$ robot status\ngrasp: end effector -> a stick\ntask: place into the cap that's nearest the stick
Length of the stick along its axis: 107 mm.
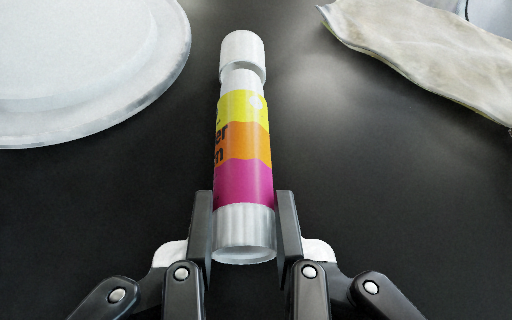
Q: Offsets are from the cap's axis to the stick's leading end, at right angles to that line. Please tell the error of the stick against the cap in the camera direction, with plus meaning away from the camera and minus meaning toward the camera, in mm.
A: -2.4 mm

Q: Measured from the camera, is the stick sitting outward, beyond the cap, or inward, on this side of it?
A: Inward

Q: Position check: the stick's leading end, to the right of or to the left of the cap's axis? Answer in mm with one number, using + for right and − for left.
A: -0.3

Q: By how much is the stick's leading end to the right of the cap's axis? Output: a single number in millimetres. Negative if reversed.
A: -0.3

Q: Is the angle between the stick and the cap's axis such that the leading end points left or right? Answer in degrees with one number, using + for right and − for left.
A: -0.9

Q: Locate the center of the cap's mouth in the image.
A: (242, 78)

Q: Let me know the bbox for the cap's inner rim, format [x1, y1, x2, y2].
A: [220, 60, 264, 93]

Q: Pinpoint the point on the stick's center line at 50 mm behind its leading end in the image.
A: (242, 148)

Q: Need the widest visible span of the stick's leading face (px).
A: 38 px

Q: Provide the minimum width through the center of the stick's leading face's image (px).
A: 29 px

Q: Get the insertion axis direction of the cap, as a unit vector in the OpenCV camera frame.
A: [-0.02, -0.85, 0.53]

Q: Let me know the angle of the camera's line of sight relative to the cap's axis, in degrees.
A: 42.9°

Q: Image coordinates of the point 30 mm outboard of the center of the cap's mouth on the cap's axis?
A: (241, 114)

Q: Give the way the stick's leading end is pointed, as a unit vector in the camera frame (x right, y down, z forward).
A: [-0.03, -0.84, 0.55]

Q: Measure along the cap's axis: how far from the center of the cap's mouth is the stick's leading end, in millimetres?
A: 7.1 mm

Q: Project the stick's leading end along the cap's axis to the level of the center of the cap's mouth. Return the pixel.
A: (241, 75)

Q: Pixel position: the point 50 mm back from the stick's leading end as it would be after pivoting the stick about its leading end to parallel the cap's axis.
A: (241, 149)

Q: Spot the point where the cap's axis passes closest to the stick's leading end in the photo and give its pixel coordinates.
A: (242, 86)
